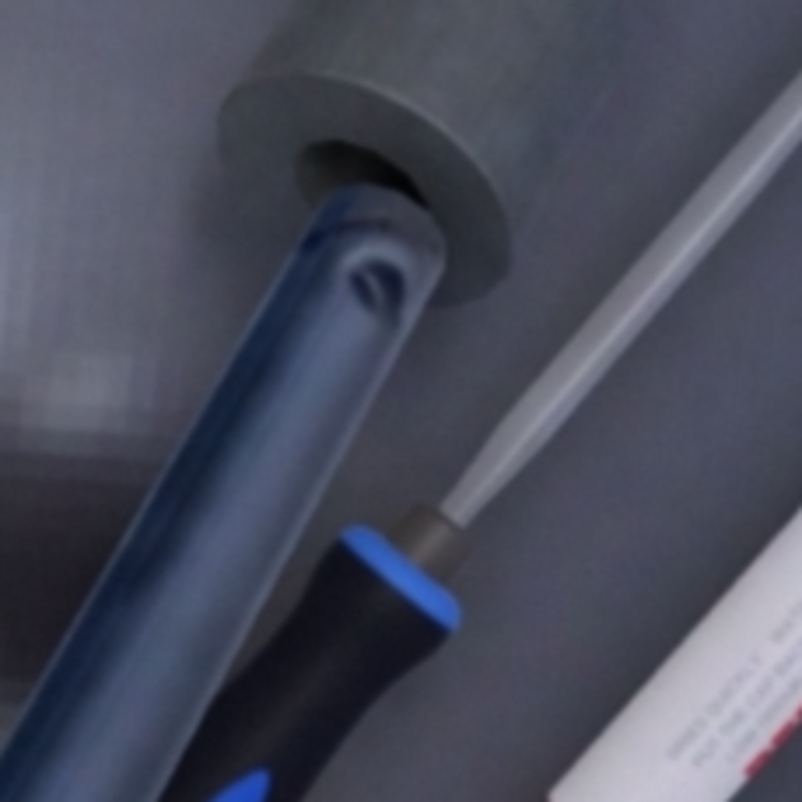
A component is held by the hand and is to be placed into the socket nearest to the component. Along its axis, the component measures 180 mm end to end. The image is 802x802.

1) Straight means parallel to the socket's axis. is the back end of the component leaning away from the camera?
no
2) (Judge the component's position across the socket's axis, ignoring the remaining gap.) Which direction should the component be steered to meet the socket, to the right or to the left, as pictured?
It should be steered to the left.
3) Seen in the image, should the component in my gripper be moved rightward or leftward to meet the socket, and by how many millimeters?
Leftward, 4.0 mm
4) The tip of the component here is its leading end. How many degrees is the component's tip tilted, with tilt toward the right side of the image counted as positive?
-2°
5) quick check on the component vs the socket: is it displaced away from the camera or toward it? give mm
toward the camera, 3.0 mm
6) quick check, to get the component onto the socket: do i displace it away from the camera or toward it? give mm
away from the camera, 3.0 mm
